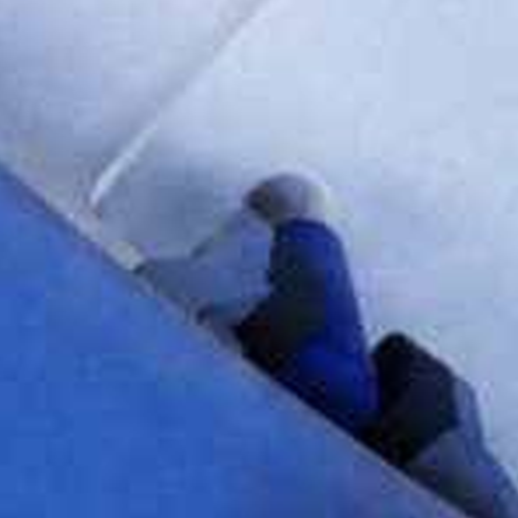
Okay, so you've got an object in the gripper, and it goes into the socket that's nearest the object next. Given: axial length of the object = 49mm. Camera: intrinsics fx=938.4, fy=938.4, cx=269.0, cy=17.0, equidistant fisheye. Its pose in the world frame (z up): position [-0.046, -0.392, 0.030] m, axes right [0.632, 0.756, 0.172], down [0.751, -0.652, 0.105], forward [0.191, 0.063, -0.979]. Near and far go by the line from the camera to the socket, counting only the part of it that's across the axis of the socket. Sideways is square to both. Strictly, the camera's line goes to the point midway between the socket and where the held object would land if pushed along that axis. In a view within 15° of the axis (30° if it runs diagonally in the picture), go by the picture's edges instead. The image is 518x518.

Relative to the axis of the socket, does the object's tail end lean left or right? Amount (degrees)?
9 degrees left
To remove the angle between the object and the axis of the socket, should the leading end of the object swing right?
No
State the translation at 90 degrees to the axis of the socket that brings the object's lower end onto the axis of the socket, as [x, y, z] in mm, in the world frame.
[-0.1, 1.8, 0.0]
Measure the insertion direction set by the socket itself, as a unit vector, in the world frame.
[0.00, 0.00, -1.00]
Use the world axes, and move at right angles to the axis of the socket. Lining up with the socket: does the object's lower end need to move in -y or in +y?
+y
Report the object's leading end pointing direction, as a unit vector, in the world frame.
[0.08, 0.14, -0.99]
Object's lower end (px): (300, 258)
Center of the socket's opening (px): (285, 214)
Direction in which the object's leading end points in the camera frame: [-0.02, -0.13, 0.99]
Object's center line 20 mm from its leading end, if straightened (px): (326, 302)
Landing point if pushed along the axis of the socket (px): (278, 220)
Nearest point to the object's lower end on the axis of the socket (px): (308, 251)
